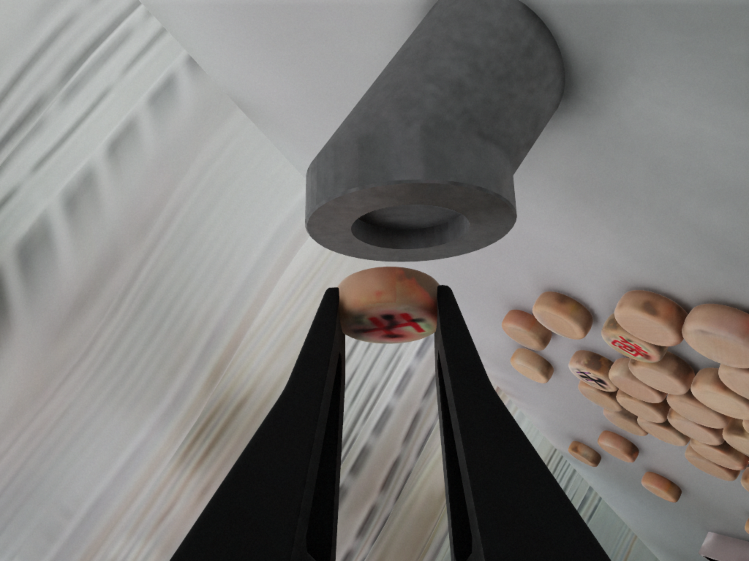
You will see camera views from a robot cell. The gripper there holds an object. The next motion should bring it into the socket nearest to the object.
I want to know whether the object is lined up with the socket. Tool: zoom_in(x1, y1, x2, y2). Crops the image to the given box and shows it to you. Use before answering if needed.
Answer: zoom_in(210, 110, 510, 410)
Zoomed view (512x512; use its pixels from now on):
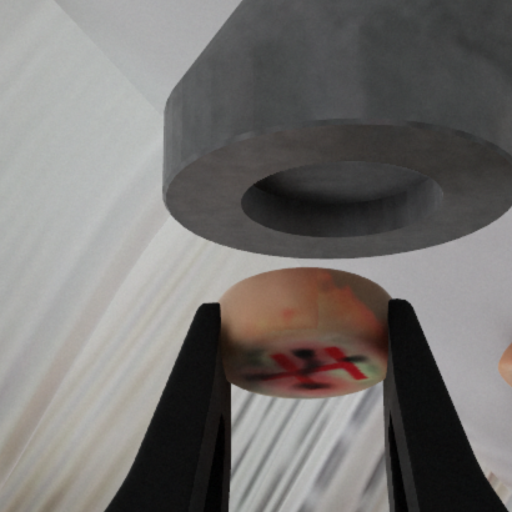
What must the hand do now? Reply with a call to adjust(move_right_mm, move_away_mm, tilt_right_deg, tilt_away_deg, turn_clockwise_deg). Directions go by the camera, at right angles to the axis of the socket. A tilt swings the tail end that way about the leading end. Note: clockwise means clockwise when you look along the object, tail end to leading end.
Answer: adjust(5.9, 3.6, 0, 10, 0)
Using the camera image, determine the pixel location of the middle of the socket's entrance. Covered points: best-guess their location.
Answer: (341,203)
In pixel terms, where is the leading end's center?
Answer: (304,304)
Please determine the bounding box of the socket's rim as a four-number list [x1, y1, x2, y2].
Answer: [241, 161, 443, 237]
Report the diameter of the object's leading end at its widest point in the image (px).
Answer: 181
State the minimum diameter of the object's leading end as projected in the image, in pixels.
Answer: 79
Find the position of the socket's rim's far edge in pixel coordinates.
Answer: (340,237)
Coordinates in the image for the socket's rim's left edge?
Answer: (241,206)
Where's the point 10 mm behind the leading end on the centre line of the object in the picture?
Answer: (305,368)
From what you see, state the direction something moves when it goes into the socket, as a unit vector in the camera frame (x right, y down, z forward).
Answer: [-0.02, -0.96, 0.29]
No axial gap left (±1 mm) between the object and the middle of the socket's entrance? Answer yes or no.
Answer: no
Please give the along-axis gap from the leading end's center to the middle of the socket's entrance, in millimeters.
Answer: 17
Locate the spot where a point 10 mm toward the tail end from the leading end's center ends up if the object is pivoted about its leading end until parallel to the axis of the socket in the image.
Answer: (306,372)
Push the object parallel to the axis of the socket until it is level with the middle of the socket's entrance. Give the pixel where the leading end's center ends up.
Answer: (302,195)
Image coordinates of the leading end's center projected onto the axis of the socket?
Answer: (345,310)
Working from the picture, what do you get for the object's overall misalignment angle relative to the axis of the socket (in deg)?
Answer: 10
